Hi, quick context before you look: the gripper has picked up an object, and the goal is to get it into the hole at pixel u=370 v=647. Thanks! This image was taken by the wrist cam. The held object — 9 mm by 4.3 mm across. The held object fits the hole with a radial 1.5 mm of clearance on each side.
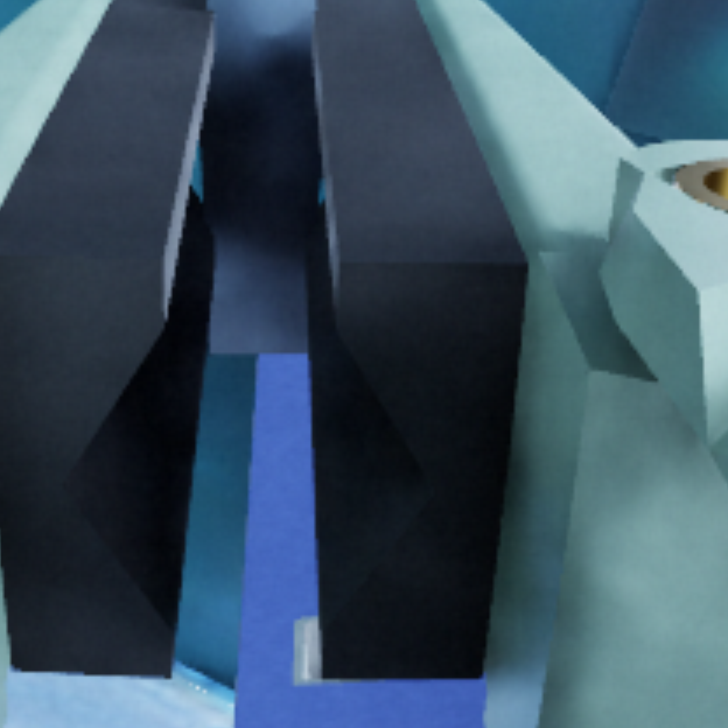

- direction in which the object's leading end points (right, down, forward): [-0.01, 0.88, 0.47]
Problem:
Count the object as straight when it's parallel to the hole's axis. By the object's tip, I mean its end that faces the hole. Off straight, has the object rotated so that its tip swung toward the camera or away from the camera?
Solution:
Away from the camera
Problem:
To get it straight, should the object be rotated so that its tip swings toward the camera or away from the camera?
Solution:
Toward the camera
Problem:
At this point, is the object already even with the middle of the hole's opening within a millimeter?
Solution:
no
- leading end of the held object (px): (260, 340)
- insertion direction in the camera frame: [0.08, 0.90, 0.43]
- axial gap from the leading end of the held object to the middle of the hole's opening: 29.8 mm
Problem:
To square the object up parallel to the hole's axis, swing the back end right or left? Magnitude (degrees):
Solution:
left, 5°
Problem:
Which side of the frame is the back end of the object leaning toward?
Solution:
Right
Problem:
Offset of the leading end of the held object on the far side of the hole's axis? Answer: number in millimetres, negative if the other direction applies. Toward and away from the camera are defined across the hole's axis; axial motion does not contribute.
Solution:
7.1
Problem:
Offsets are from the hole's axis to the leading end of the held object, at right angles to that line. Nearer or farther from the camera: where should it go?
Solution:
nearer
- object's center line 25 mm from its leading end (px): (261, 61)
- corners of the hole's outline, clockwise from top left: (303, 621), (435, 614), (440, 673), (303, 680)
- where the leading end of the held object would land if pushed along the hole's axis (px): (288, 599)
